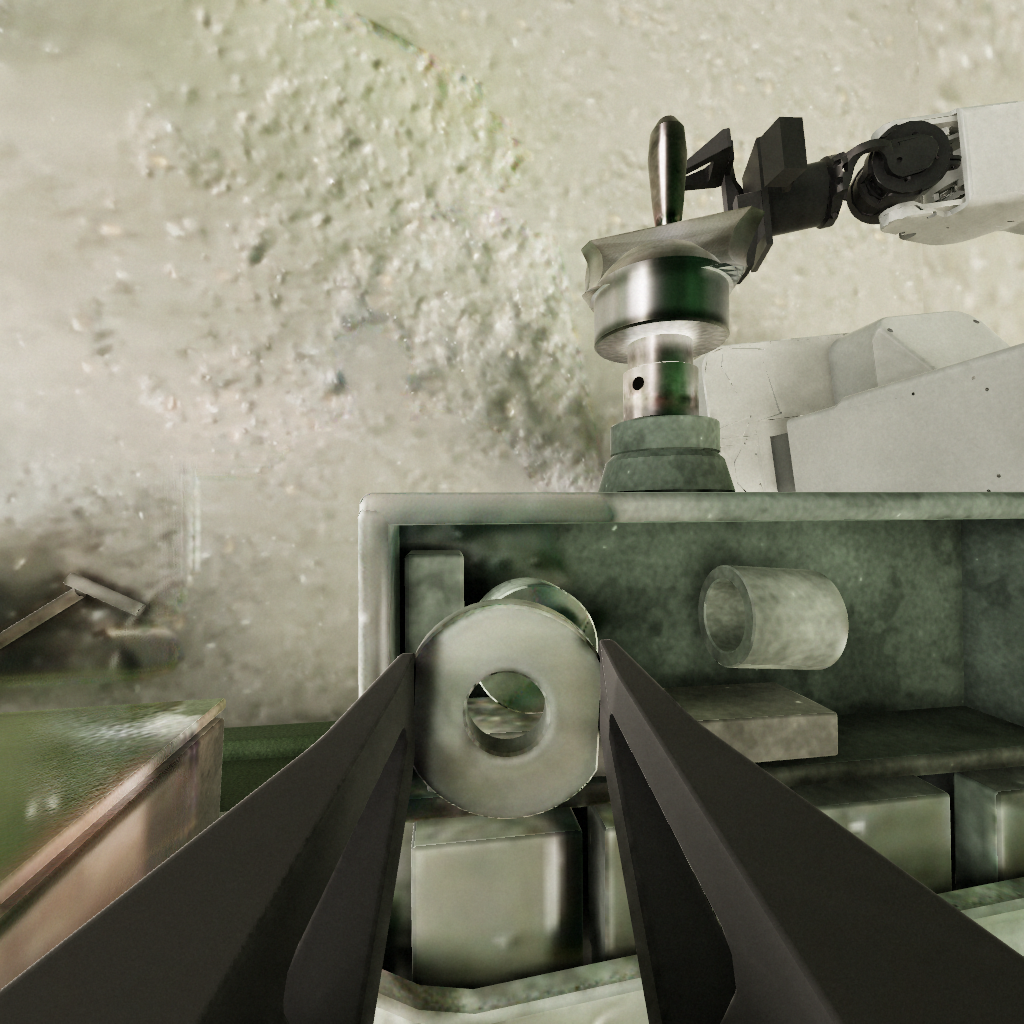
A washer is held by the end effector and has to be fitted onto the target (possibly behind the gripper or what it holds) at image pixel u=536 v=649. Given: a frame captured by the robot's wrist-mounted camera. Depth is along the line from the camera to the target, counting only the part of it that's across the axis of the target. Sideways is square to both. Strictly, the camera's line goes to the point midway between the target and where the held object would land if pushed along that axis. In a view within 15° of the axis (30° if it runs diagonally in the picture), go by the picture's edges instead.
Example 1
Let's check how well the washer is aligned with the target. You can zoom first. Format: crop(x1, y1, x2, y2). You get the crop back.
crop(350, 520, 710, 880)
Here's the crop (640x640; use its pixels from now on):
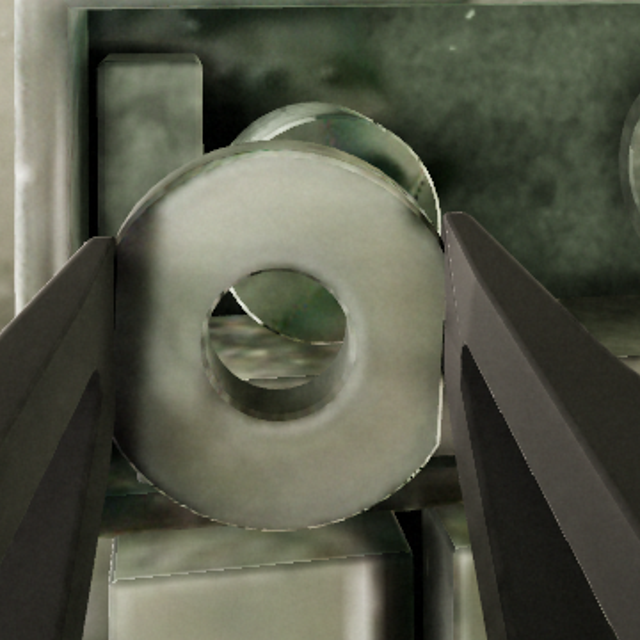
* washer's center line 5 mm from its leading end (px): (277, 337)
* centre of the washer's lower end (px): (277, 319)
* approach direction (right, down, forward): [-0.14, 0.01, 0.99]
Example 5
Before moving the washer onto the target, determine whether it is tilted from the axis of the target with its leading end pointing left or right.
right
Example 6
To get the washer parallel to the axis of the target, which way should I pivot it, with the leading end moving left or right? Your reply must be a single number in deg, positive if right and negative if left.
-8.4
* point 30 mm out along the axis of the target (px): (371, 285)
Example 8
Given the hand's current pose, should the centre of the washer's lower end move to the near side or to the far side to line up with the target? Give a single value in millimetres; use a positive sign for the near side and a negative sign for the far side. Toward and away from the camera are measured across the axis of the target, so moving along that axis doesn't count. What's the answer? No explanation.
-7
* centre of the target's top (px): (331, 230)
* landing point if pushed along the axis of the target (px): (246, 232)
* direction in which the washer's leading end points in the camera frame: [-0.01, -0.05, 1.00]
